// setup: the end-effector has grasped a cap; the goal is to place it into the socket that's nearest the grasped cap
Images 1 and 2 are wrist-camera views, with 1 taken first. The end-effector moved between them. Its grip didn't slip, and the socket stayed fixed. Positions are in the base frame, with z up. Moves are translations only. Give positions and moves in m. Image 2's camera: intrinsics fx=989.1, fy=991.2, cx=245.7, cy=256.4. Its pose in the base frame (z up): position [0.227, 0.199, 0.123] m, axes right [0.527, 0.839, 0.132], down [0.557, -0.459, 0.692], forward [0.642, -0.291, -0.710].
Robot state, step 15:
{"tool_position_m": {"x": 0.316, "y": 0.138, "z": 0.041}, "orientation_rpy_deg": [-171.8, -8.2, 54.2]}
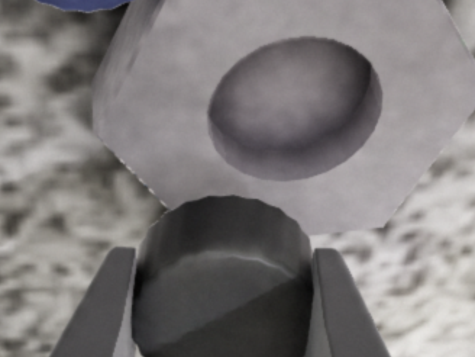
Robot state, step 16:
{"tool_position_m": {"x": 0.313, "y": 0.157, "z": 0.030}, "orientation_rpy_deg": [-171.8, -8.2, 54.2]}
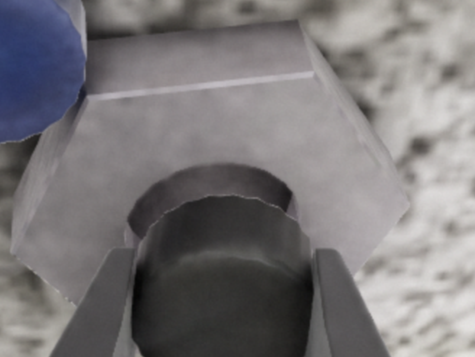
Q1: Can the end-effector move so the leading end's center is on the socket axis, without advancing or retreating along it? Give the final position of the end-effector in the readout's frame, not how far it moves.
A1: {"x": 0.317, "y": 0.154, "z": 0.030}
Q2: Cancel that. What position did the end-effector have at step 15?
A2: {"x": 0.316, "y": 0.138, "z": 0.041}
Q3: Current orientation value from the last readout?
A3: [-171.8, -8.2, 54.2]
